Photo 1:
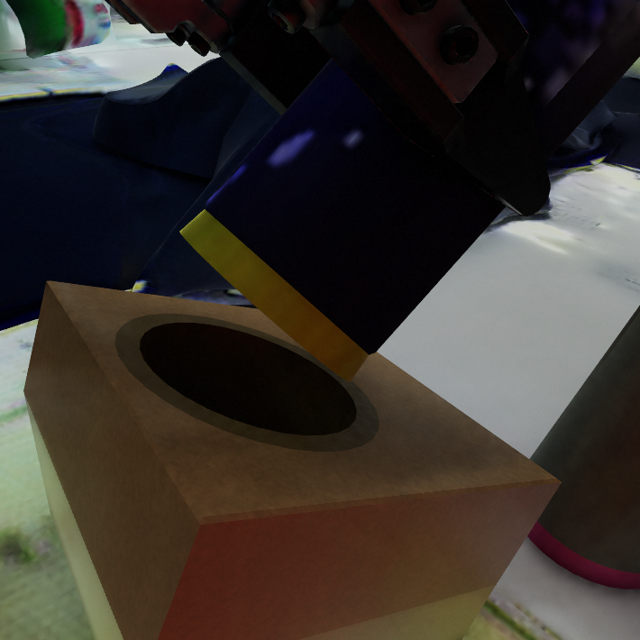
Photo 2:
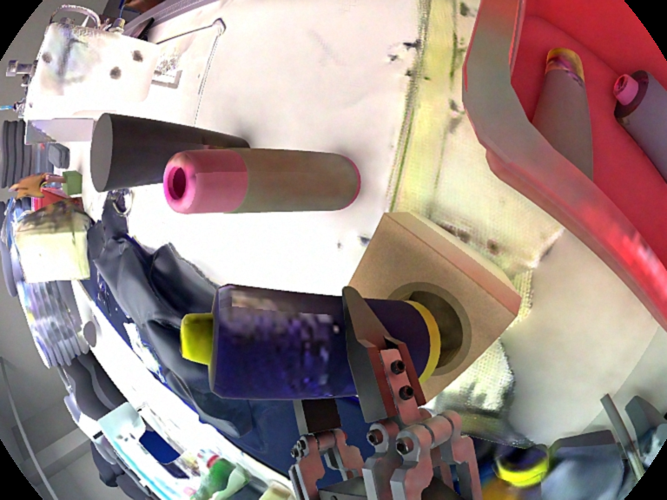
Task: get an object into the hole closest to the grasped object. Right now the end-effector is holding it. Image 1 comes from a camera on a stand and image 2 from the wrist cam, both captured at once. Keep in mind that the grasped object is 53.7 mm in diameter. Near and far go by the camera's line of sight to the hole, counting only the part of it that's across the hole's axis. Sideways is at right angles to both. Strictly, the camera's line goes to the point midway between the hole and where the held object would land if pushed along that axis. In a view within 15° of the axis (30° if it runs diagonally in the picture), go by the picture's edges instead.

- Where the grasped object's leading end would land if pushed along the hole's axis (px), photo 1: (245,361)
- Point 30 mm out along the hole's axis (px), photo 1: (293,254)
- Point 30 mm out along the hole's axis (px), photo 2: (399,351)
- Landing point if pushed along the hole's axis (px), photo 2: (416,335)
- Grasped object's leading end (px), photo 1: (265,306)

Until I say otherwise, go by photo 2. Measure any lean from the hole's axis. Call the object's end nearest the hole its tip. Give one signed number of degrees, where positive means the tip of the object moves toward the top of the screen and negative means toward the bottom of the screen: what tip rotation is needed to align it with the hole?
24

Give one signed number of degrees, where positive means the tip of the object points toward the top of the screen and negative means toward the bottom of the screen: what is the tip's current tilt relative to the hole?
-24
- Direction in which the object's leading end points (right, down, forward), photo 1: [-0.66, 0.74, 0.16]
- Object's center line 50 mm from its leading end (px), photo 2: (334,346)

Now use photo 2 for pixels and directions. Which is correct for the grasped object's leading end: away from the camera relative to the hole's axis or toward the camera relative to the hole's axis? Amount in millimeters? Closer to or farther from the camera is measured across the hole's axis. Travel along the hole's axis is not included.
Away, 5.4 mm

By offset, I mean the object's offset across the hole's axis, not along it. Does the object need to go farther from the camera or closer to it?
Closer to the camera, by 5.4 mm.
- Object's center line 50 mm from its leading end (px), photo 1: (411,141)
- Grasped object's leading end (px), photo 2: (405,344)
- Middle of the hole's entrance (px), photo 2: (422,331)
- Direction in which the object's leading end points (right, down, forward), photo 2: [0.86, 0.19, 0.48]
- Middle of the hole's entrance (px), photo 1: (250,371)

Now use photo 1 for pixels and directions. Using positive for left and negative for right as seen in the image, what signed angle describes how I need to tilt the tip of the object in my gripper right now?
-22°

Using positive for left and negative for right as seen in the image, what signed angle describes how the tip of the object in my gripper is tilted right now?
22°

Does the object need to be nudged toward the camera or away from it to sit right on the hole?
Toward it

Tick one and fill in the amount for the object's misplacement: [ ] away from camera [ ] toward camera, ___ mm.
Away from camera, 5.2 mm
